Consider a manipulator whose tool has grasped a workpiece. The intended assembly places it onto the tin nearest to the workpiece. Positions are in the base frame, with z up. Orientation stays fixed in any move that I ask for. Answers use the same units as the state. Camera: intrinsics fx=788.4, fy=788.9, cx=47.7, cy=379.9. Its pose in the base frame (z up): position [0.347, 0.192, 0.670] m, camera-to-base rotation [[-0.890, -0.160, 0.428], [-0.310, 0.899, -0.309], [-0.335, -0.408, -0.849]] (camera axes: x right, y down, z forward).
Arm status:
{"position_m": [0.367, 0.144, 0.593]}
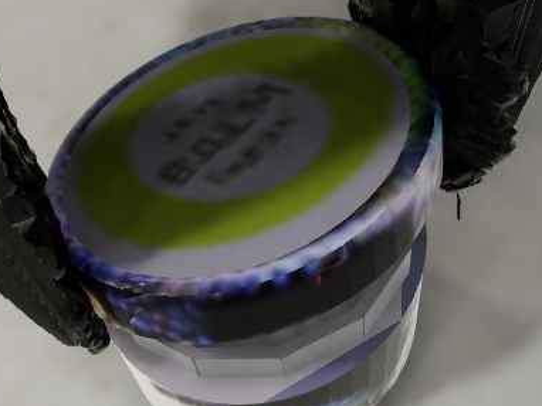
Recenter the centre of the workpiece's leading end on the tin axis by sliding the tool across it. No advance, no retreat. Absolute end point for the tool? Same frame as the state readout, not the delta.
[0.367, 0.144, 0.593]
